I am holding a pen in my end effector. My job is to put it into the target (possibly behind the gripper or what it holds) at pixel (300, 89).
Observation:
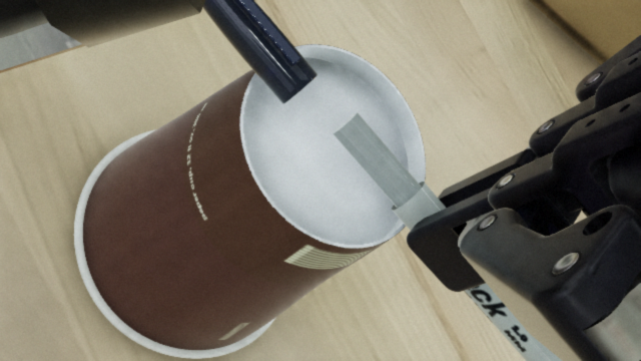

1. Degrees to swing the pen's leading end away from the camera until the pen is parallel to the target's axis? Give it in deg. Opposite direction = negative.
0
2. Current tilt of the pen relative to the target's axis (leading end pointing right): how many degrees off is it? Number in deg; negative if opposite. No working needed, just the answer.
0
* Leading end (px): (344, 123)
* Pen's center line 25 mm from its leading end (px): (403, 191)
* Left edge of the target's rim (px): (286, 102)
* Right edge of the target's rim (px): (315, 77)
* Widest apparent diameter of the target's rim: 38 px
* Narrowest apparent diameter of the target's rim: 1 px
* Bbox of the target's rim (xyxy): [286, 77, 315, 102]
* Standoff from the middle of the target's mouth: 14.7 mm
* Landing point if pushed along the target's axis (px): (309, 81)
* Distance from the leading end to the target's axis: 3.3 mm
